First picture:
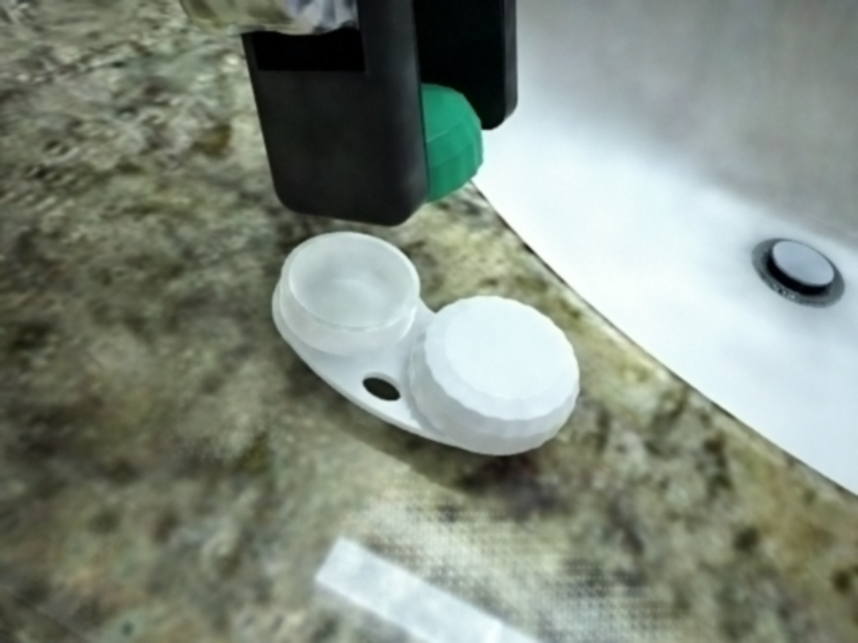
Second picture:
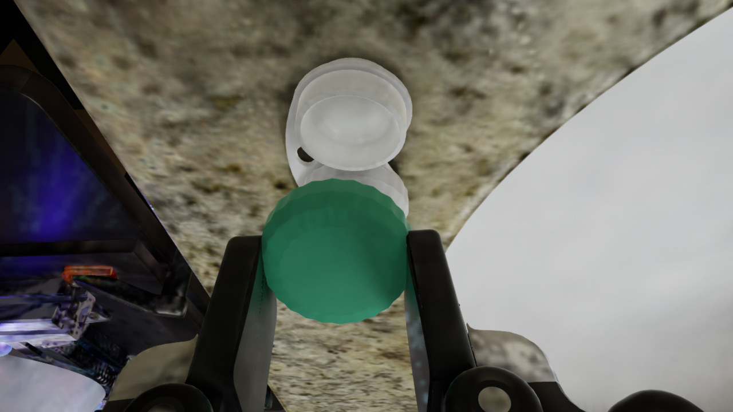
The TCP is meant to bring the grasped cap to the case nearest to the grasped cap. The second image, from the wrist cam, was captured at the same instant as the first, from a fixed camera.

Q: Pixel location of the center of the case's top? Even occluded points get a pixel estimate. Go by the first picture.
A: (351, 278)

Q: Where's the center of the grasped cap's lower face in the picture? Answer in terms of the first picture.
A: (387, 169)

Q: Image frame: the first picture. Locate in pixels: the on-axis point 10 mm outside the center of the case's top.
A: (356, 241)

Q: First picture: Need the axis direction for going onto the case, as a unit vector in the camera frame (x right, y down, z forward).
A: [-0.17, 0.65, 0.74]

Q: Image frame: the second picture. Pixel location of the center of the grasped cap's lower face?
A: (338, 244)

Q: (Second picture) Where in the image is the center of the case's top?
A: (350, 134)

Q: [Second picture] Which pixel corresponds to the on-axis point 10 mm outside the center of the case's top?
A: (347, 165)

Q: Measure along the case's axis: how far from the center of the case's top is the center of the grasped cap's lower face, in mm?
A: 29.1 mm

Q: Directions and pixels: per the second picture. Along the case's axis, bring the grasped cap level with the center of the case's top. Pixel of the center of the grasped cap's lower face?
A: (348, 146)

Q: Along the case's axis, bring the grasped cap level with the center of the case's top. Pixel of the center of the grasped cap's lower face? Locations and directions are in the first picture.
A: (367, 289)

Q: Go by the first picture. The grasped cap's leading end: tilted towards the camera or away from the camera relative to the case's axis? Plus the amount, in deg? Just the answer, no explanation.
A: Towards, 12°

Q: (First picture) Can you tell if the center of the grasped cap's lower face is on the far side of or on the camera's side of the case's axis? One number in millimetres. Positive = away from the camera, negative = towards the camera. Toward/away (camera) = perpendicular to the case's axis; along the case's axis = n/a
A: -2.3

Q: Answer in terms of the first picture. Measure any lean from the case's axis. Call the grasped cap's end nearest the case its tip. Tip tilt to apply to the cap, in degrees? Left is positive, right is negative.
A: +19°

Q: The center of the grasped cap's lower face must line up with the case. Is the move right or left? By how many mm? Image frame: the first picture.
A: Left, 3.3 mm

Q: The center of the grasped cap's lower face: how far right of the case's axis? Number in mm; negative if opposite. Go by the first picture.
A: 3.3
